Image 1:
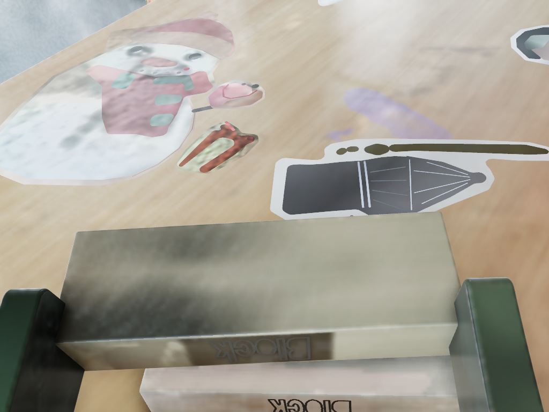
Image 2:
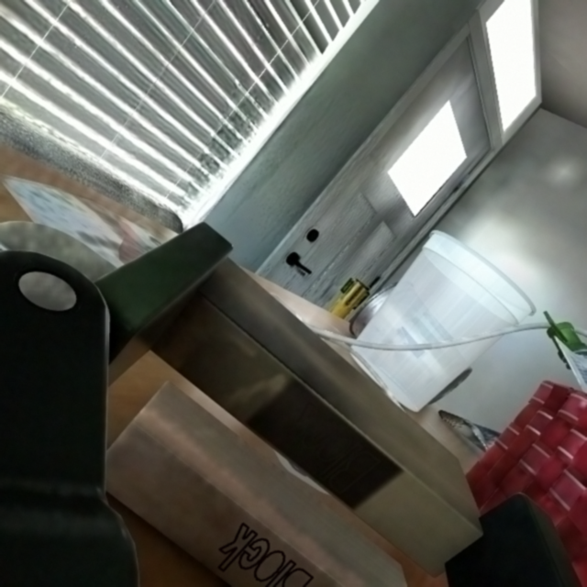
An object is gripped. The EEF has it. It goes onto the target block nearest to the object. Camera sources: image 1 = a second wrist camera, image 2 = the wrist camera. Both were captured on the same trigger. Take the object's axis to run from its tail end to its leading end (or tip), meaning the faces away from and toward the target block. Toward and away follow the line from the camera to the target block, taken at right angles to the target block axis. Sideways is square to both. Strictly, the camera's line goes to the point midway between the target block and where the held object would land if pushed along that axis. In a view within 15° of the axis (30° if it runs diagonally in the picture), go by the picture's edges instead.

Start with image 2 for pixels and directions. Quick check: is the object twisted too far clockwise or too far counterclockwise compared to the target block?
counterclockwise
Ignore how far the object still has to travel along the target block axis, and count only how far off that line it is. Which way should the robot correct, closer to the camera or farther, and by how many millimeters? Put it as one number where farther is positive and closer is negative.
+3.3 mm
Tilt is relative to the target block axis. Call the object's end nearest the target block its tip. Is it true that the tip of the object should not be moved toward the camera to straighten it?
No
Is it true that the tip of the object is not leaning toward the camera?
Yes
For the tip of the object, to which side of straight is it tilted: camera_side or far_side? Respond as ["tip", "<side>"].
["tip", "far_side"]
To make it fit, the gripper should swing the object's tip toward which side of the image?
Right
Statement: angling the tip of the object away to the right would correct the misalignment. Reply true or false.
true
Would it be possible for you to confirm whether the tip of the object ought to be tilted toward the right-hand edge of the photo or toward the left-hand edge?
It ought to be tilted toward the right-hand edge.
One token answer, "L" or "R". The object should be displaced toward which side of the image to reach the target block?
R
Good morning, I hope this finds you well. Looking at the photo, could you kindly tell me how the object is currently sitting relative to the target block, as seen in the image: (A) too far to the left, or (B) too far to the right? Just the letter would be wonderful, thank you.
A
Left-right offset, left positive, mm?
7.8 mm
